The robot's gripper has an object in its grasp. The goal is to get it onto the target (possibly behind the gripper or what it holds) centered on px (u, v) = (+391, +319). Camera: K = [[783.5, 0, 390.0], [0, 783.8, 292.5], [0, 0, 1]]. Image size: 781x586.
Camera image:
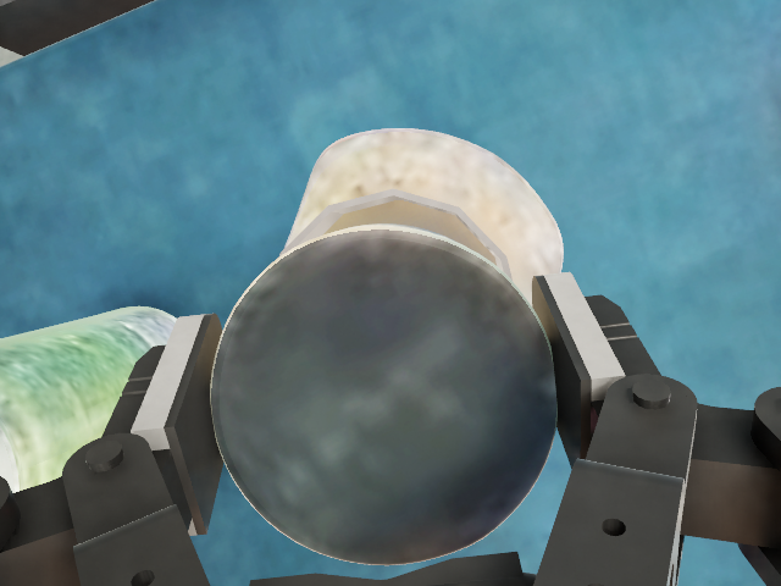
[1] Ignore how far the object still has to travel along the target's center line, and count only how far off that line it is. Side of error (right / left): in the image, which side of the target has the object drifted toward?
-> Left

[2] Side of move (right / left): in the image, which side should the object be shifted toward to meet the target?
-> Right

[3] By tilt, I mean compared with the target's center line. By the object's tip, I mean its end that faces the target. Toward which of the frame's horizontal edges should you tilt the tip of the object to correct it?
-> Toward the bottom edge

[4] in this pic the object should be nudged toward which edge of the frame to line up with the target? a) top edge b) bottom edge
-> a

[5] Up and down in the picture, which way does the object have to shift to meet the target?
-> Up

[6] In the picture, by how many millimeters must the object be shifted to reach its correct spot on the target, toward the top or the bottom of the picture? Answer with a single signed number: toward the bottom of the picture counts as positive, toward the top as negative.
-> -10 mm

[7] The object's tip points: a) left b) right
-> a

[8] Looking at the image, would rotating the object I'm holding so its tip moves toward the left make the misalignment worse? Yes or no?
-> Yes
